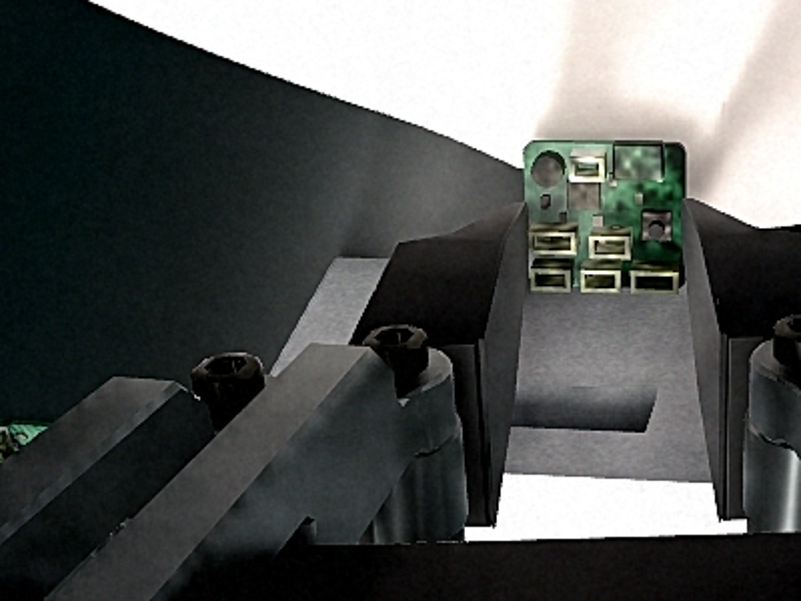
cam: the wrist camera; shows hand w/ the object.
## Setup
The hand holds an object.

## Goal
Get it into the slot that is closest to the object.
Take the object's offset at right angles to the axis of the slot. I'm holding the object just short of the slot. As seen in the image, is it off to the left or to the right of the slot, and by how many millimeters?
To the right, 7.3 mm

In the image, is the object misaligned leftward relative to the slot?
No

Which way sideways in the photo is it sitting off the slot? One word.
right

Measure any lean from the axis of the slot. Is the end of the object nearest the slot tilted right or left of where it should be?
left

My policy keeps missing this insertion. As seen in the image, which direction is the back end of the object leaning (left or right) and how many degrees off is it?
Right, 2 degrees

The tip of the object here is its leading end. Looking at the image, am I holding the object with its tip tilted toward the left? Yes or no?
Yes

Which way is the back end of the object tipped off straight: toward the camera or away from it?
The back end is tipped away from the camera.

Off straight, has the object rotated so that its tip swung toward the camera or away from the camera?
Toward the camera

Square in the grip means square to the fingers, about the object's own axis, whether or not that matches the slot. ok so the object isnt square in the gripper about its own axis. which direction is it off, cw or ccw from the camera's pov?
cw

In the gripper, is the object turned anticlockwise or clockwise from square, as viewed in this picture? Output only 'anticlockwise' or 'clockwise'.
clockwise

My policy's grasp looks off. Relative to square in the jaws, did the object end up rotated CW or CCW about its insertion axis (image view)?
CW

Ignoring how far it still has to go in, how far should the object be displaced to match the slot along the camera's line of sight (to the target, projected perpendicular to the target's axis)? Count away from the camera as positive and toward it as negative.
-1.9 mm

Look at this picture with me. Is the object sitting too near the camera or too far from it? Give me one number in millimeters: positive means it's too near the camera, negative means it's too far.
-1.9 mm
